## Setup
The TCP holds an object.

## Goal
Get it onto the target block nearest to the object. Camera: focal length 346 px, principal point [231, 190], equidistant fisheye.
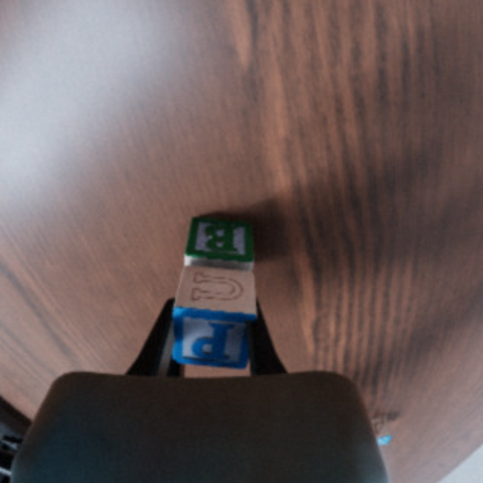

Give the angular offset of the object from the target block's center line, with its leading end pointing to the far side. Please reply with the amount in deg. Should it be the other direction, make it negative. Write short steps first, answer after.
Leading end at [215, 295]
30 mm back along its center line: [212, 341]
If it were straight, that would be at [212, 349]
The difference has a component of 7.7 px to the near side
At about 1.43 px/mm, that's 7.7 / 1.43 = 5.4 mm
Its back end leans asin(5.4 / 30) = 10° that way, so its leading end points to the far side
So: 10
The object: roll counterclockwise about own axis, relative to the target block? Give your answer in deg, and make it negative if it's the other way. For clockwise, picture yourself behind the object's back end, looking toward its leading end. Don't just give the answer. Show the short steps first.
Across its leading end, its midline runs from [182, 291] to [249, 298]
Matched to the target block, that would run from [182, 291] to [249, 298]
So it's rolled about 0°
So: 0
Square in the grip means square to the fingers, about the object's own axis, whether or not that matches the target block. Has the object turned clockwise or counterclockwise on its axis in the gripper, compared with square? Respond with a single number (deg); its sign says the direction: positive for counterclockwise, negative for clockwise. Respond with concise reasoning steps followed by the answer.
Across its leading end, its midline runs from [182, 291] to [249, 298]
Square in the fingers, that would run from [182, 296] to [249, 293]
So it's rolled about 11° clockwise
So: -11
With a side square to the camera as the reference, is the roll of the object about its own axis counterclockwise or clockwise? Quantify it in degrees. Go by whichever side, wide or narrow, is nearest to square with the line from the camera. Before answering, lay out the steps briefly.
Across its leading end, its midline runs from [182, 291] to [249, 298]
Square to the camera, that would run from [182, 292] to [249, 298]
So it's rolled about 1° clockwise
So: 1° clockwise
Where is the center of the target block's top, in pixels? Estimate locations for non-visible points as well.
[216, 282]
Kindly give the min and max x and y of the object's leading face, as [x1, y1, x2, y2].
[181, 263, 254, 323]
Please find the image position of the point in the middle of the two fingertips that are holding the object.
[212, 303]
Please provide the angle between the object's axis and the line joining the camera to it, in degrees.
37
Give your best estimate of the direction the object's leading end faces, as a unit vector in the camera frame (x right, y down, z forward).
[0.01, -0.33, 0.94]
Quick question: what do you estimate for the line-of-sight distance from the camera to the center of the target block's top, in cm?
16.0 cm
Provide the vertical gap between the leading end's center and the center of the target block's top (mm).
5.1
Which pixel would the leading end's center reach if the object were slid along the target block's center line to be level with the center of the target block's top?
[216, 287]
